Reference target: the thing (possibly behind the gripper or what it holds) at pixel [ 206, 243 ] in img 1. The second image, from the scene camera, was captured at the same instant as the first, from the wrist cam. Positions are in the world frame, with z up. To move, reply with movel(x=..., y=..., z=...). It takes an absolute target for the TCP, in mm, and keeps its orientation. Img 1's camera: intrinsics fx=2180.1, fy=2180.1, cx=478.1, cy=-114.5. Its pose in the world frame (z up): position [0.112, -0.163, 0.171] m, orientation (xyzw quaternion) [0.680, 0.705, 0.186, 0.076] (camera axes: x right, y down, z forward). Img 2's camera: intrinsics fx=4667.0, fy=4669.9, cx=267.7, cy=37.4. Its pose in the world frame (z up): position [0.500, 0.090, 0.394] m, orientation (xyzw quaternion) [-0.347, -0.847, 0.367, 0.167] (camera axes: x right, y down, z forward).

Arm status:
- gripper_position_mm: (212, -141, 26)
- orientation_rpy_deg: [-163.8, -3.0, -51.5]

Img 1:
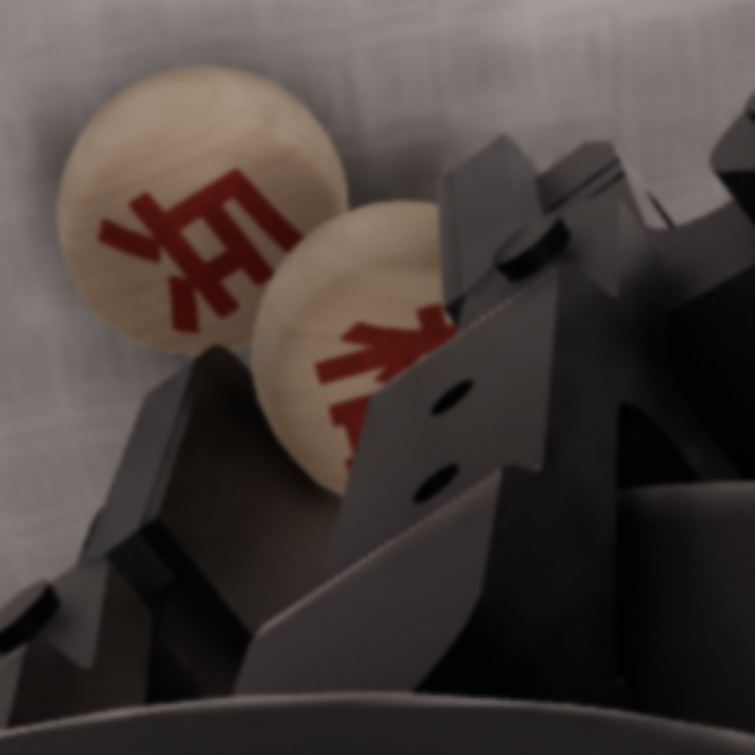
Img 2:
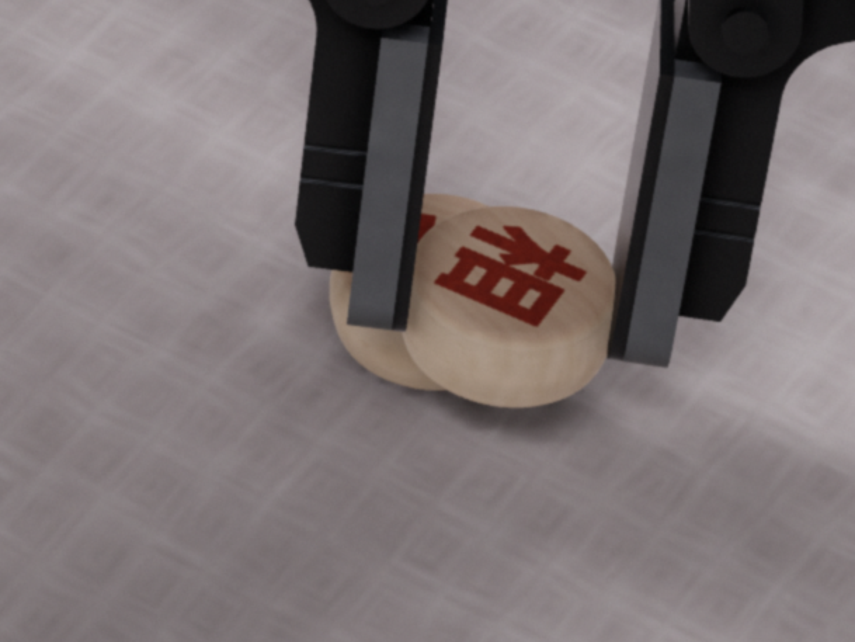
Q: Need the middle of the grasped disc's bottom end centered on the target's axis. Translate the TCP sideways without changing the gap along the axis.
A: movel(x=206, y=-157, z=26)

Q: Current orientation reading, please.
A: [-163.8, -3.0, -51.5]

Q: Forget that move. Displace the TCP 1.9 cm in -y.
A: movel(x=212, y=-160, z=26)
